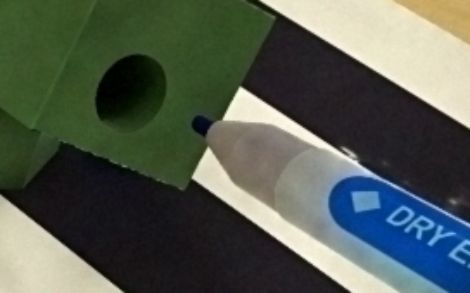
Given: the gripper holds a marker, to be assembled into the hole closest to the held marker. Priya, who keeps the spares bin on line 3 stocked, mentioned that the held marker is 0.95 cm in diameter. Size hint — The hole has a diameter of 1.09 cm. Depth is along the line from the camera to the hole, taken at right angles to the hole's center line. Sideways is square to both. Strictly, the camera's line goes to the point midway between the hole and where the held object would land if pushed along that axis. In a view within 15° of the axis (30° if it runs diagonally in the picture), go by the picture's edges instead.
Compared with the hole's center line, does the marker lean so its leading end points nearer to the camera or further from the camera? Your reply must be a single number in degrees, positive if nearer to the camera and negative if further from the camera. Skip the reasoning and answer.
1

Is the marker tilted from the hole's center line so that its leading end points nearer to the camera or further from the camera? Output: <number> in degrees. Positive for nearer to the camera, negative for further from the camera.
1

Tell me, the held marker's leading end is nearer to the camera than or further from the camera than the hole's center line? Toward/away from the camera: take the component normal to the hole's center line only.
Further

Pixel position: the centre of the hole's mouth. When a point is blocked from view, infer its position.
[131, 94]

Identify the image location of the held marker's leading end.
[196, 121]

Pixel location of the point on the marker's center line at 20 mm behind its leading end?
[295, 178]

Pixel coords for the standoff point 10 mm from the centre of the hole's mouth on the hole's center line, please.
[174, 118]

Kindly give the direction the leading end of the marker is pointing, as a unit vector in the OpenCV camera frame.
[-0.42, -0.37, 0.83]

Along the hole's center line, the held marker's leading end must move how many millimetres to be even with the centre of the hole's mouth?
4 mm

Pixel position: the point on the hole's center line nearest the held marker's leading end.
[148, 103]

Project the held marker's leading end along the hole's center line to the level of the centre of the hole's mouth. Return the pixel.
[178, 111]

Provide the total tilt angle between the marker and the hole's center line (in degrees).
1

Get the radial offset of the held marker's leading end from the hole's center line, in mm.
8
